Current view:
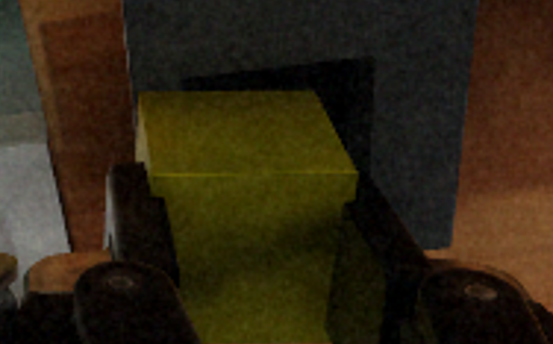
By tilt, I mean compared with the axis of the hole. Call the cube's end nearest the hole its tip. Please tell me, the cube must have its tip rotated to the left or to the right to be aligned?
To the right.
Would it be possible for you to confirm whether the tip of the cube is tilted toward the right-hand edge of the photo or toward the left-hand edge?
It is tilted toward the left-hand edge.
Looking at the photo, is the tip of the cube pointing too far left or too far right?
It's pointing too far left.
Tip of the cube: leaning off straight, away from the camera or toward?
Away
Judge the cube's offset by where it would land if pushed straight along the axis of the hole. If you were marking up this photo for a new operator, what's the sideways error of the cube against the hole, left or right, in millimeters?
Left, 10.3 mm
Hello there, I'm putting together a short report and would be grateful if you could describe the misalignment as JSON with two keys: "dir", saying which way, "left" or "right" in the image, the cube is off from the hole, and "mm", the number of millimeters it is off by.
{"dir": "left", "mm": 10.3}
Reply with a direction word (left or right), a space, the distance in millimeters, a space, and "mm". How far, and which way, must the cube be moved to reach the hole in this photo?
right 10.3 mm
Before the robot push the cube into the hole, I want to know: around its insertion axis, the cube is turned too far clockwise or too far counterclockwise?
Too far clockwise
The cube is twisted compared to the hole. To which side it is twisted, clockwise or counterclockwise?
Clockwise
